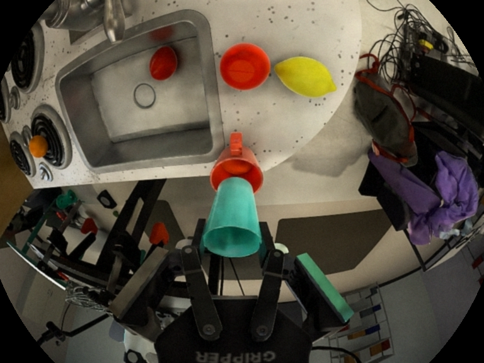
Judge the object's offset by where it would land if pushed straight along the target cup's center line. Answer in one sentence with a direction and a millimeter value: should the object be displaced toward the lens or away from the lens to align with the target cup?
It should be displaced 4.9 mm toward the lens.
